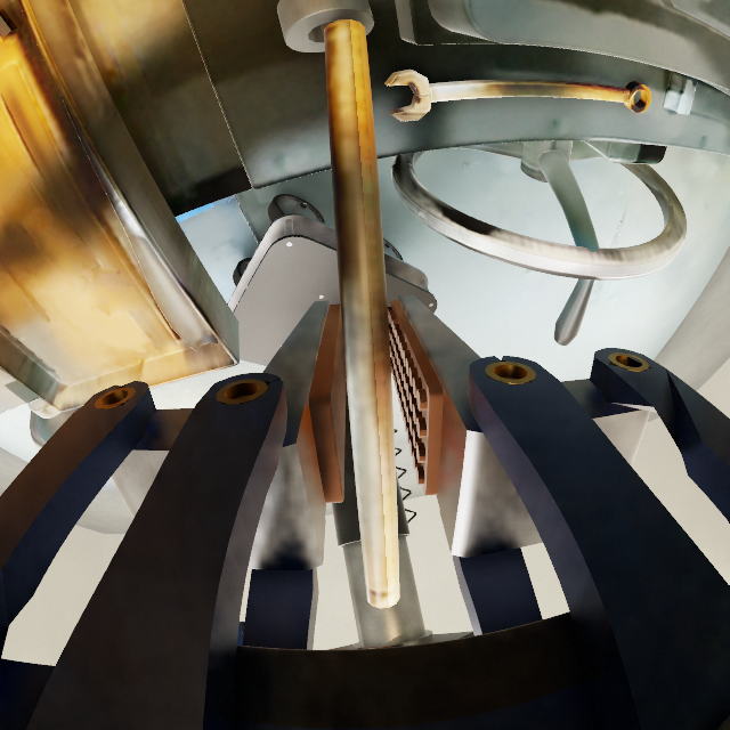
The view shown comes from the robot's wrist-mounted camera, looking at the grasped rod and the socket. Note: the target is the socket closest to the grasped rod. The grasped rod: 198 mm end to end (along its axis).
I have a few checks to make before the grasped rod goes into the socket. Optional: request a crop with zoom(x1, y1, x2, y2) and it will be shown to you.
zoom(220, 0, 410, 190)
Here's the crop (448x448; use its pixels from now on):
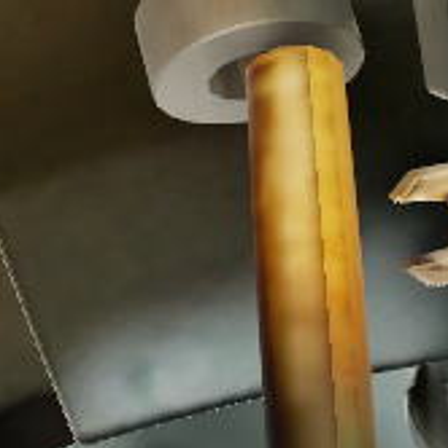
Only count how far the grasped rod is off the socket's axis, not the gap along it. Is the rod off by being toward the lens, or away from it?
Toward the lens, 5.3 mm.
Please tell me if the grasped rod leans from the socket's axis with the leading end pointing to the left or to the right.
Right
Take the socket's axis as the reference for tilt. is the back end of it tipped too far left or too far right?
left
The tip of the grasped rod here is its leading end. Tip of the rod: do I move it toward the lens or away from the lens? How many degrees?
Toward the lens, 10.7°
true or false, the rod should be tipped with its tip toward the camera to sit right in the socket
true
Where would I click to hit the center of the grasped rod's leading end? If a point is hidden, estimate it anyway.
(294, 73)
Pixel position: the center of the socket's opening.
(260, 76)
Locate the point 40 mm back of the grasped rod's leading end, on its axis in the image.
(312, 318)
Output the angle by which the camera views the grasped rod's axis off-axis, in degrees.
50.0°
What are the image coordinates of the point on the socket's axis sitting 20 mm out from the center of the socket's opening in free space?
(292, 188)
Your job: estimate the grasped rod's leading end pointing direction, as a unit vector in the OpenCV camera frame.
[-0.07, -0.97, -0.22]
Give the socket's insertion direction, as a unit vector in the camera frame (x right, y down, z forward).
[-0.23, -0.90, -0.37]
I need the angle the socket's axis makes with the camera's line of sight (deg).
60.0°
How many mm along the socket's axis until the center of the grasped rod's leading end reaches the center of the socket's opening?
4.1 mm
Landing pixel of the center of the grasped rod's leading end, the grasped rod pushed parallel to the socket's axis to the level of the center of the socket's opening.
(287, 51)
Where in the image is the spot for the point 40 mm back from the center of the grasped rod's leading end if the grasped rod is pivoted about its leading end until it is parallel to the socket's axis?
(365, 327)
